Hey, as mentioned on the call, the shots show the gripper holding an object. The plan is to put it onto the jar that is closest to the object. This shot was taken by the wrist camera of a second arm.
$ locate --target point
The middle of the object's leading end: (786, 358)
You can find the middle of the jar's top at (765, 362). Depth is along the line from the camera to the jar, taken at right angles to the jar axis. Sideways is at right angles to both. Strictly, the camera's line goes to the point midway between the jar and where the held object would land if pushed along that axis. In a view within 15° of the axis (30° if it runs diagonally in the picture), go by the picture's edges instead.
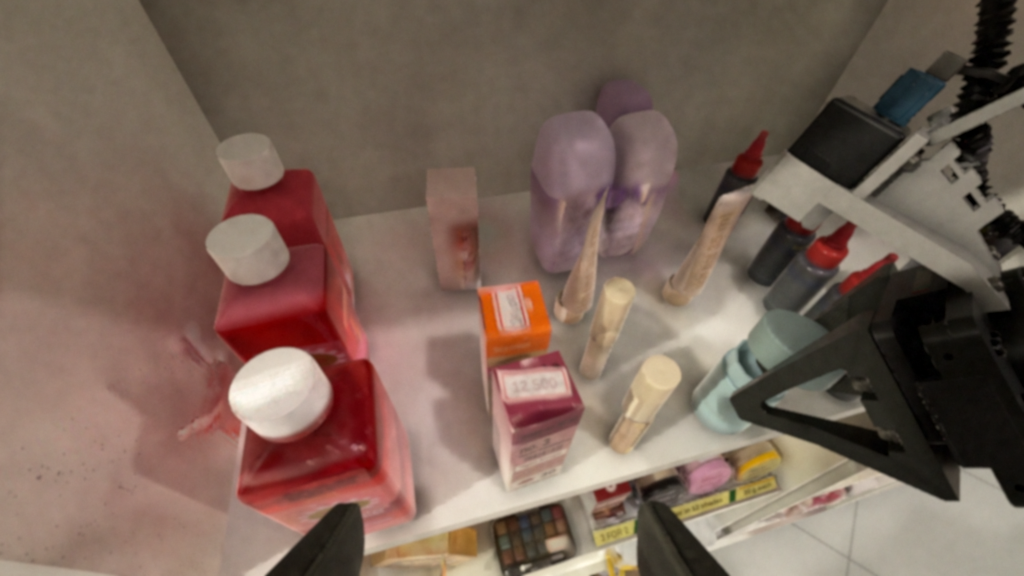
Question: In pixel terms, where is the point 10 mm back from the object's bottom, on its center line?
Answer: (799, 345)

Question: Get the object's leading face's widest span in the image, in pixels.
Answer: 97

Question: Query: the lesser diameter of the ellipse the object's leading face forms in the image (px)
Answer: 41

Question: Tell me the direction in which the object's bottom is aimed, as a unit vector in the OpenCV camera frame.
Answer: [-0.23, 0.76, 0.61]

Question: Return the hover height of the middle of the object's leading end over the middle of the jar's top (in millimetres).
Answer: 34.3

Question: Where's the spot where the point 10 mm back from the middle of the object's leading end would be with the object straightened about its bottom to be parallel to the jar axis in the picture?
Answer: (797, 348)

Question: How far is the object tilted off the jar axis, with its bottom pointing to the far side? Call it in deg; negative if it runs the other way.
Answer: -16

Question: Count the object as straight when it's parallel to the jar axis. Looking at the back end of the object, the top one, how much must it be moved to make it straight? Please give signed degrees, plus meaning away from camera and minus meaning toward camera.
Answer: -16°

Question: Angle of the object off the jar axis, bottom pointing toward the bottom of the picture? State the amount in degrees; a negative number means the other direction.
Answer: 2

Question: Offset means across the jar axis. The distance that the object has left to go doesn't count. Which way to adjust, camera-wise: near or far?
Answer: Far.

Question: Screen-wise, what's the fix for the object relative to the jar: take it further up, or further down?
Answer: Take it further up on the screen.

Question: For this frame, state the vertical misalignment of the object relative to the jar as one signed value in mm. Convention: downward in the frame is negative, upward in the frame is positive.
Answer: -5.6 mm
